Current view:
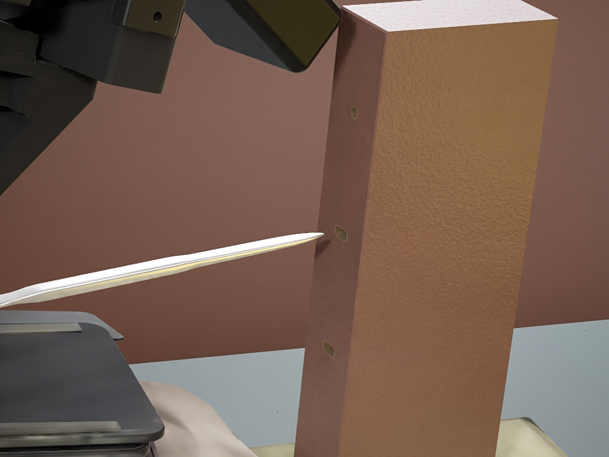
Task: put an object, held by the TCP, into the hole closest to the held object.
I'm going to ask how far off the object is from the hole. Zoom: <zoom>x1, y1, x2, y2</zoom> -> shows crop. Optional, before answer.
<zoom>230, 160, 390, 320</zoom>
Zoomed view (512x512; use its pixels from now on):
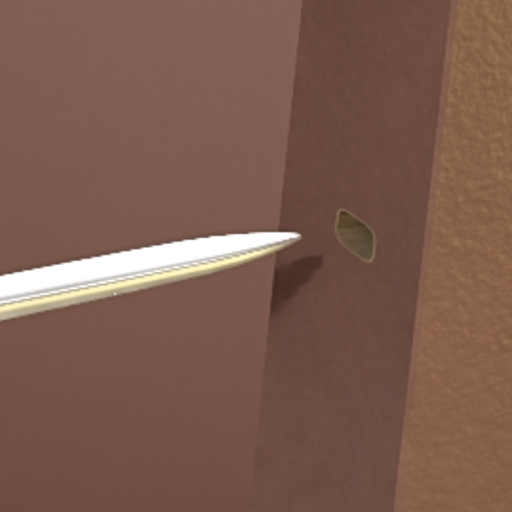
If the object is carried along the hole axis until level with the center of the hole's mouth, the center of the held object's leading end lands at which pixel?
[372, 226]
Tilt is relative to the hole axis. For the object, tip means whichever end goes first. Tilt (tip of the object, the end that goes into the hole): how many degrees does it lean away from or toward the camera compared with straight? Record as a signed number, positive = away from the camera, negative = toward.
7°
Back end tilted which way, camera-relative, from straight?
Toward the camera.
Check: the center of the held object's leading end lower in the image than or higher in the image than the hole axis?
Higher
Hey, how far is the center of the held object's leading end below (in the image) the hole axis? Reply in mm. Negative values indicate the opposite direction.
-0.6
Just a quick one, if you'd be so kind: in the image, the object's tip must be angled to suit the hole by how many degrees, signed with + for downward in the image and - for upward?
+4°
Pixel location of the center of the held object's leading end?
[299, 235]
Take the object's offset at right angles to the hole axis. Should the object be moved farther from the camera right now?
Yes
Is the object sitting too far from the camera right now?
No
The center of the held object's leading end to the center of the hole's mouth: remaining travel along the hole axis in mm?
7.9 mm
